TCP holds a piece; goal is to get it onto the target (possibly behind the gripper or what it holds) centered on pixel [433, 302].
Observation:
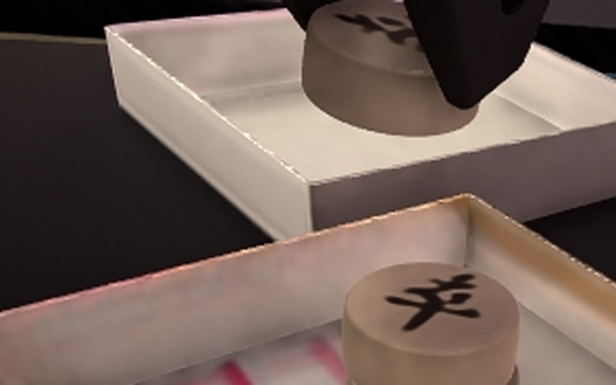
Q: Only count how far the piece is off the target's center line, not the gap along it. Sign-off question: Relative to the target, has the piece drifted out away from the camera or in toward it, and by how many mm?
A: Out away from the camera, 14.3 mm
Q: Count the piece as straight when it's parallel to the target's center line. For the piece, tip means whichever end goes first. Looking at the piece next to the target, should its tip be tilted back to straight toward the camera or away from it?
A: Its tip should be tilted back toward the camera.
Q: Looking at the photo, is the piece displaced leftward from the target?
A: Yes
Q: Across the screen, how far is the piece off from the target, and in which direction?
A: 8.4 mm to the left
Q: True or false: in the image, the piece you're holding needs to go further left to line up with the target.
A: False
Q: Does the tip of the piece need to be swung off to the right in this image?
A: Yes.
